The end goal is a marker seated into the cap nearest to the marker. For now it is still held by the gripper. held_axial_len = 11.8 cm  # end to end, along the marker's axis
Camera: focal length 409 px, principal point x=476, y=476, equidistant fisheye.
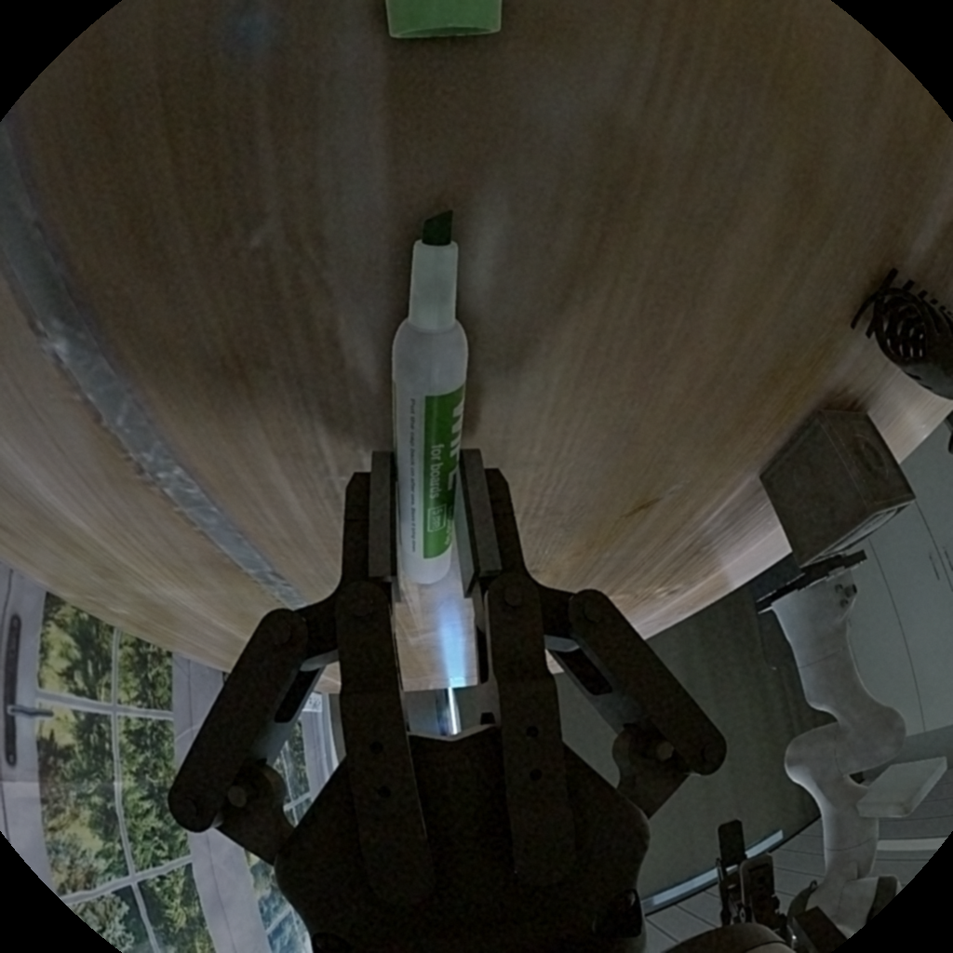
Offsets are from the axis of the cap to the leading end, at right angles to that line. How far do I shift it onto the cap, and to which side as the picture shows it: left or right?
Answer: 2 mm to the right

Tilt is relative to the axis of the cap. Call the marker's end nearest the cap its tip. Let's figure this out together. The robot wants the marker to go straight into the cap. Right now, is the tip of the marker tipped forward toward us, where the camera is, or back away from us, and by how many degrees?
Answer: Back away from us, 7.7 degrees.

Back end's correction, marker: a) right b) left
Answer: a
